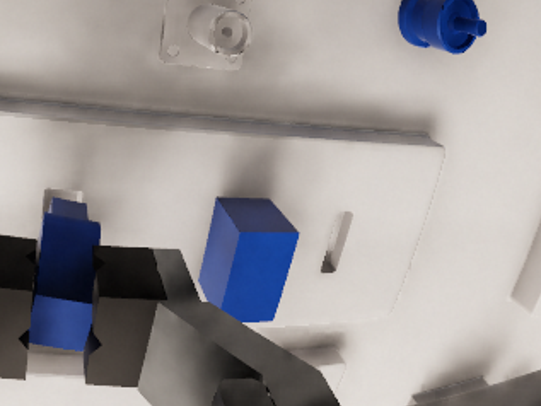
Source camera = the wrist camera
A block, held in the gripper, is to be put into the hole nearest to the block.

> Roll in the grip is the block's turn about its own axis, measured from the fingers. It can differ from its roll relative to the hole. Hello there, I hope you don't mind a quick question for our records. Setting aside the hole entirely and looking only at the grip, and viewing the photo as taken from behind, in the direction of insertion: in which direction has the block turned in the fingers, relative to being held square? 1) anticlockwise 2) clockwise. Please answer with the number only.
2
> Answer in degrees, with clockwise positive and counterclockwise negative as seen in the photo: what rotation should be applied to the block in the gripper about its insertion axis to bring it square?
-6.3°
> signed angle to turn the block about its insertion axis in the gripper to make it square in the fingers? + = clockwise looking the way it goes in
-6.3°
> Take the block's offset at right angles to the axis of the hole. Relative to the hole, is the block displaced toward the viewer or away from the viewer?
Toward the viewer
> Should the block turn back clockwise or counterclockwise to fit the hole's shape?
counterclockwise
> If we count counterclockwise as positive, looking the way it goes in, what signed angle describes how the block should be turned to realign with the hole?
7.3°
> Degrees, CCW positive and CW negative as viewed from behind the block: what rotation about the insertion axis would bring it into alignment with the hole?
7.3°
